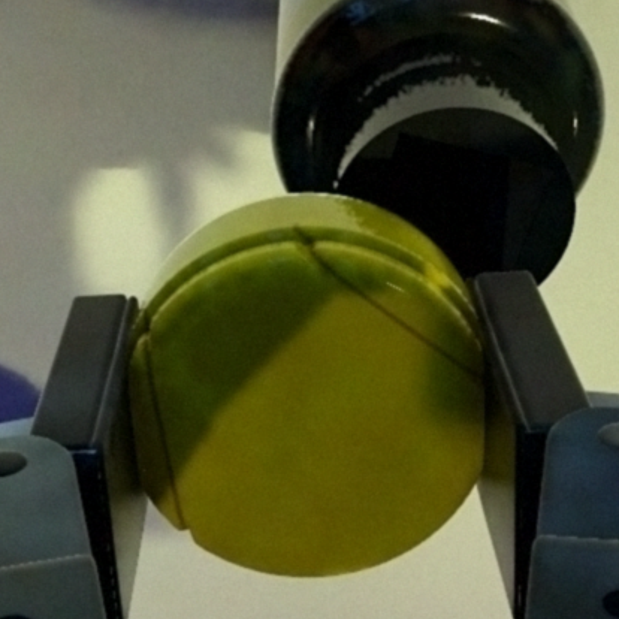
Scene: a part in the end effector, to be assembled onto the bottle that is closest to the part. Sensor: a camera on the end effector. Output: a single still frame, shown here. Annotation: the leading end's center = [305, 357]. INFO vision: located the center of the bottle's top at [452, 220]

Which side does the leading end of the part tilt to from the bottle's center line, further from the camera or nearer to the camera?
further
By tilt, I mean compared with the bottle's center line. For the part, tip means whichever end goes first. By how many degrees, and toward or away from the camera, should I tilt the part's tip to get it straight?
9 degrees, toward the camera.
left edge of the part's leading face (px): [136, 373]
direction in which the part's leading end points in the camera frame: [0.04, -0.45, 0.89]
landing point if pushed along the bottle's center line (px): [307, 221]
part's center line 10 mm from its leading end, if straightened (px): [305, 409]
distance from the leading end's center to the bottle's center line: 19.4 mm
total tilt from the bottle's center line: 9°
